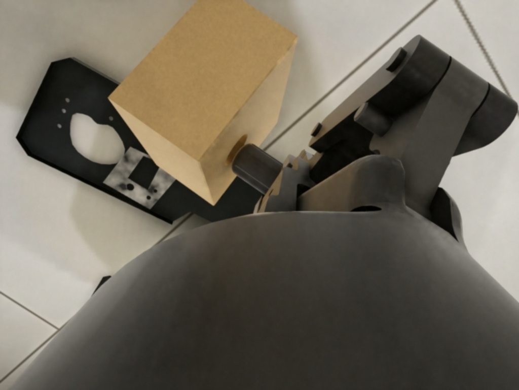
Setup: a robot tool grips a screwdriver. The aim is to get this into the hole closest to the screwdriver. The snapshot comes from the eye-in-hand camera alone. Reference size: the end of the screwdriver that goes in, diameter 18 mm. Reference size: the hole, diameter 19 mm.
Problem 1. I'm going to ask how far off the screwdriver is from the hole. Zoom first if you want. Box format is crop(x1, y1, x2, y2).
crop(190, 110, 290, 210)
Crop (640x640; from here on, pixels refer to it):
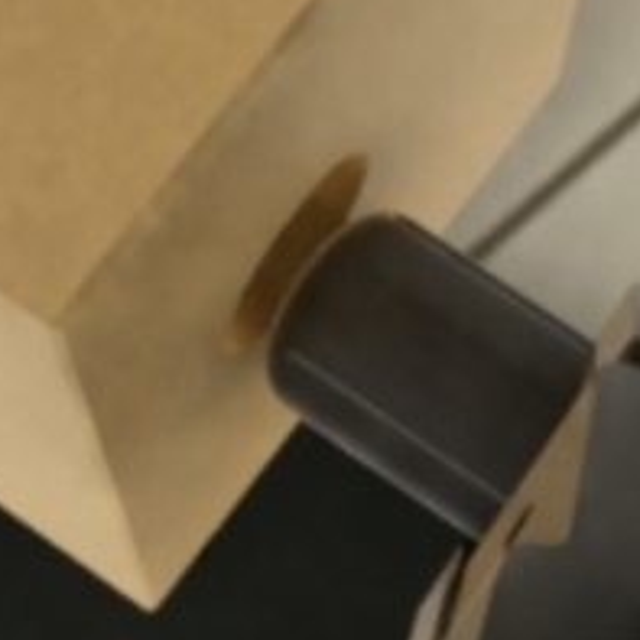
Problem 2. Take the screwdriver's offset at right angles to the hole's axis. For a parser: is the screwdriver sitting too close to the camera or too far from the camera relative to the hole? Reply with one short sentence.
It is too far from the camera.
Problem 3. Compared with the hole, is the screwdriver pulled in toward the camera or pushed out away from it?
Pushed out
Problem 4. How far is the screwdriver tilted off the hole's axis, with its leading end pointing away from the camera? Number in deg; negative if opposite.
1
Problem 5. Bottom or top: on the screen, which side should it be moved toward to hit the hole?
top
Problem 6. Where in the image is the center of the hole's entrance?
(297, 254)
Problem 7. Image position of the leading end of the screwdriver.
(310, 287)
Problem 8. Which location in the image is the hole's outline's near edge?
(275, 238)
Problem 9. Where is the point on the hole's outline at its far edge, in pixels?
(317, 268)
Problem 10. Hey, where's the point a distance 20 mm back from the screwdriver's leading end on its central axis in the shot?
(516, 428)
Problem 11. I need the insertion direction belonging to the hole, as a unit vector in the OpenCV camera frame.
[-0.81, -0.57, 0.09]
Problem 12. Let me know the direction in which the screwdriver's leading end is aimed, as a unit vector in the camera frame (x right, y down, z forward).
[-0.82, -0.57, 0.11]
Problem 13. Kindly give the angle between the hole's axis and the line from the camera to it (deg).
78°
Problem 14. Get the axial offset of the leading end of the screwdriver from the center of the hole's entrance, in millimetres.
1 mm
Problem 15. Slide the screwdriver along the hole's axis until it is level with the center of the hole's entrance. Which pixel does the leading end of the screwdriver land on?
(296, 277)
